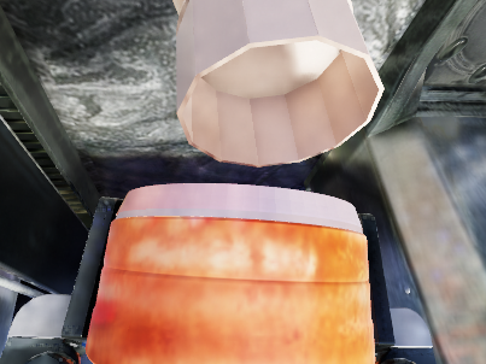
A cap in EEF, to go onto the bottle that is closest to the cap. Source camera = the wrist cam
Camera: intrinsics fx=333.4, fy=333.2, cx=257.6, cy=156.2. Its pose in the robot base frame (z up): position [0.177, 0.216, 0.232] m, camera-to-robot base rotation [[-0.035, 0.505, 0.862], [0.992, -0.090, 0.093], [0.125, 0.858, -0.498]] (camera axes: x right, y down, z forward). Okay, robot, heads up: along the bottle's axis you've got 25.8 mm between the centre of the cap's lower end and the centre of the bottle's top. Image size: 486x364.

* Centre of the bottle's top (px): [280, 117]
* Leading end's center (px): [241, 206]
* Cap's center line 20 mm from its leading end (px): [237, 277]
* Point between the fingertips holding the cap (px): [240, 196]
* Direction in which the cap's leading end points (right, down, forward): [0.05, -0.96, 0.29]
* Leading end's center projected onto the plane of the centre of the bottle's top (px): [234, 136]
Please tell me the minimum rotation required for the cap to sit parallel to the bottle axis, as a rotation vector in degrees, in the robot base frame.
[-10, -14, 0]
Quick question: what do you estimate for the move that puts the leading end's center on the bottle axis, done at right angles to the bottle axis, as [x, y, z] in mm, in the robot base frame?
[-8.5, 15.2, 0.0]
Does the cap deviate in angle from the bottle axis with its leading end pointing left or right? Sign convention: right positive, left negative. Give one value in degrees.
+11.0
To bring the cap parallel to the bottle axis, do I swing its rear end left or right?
Right
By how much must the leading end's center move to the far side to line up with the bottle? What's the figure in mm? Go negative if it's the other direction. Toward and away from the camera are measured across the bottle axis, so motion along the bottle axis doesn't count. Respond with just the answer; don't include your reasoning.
-6.6
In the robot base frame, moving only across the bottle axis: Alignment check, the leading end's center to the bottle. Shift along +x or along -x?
-x
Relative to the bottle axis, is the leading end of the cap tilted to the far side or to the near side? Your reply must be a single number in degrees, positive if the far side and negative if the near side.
-12.7
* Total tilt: 16.8 degrees
